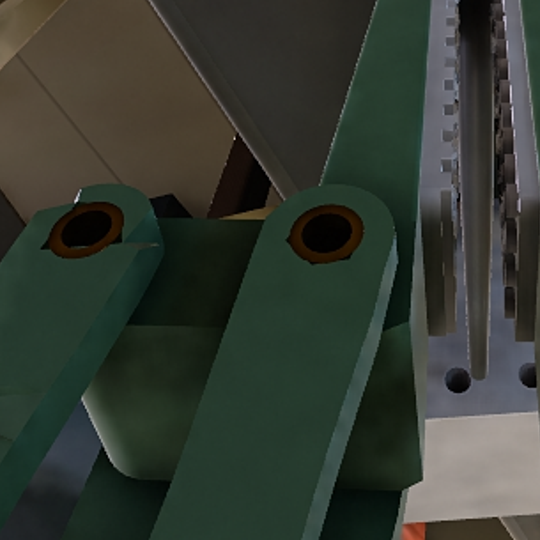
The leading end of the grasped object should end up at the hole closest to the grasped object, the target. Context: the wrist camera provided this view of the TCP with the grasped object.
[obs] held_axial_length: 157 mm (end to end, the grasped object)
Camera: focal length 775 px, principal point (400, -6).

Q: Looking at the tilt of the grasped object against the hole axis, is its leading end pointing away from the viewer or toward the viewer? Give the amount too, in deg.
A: Toward, 10.8 deg
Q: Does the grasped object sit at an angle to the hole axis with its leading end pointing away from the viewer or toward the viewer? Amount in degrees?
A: Toward, 10.8 deg
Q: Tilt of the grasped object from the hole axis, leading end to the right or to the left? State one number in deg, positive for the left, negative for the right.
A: -1.4
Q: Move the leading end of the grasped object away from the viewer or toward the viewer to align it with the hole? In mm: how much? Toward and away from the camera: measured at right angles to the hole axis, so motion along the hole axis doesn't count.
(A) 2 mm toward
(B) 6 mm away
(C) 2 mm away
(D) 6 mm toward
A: C
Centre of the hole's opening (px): (457, 380)
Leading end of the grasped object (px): (478, 376)
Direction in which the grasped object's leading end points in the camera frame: [0.05, 0.93, 0.36]
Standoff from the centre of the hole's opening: 6 mm
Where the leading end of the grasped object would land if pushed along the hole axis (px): (478, 391)
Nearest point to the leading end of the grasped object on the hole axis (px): (457, 365)
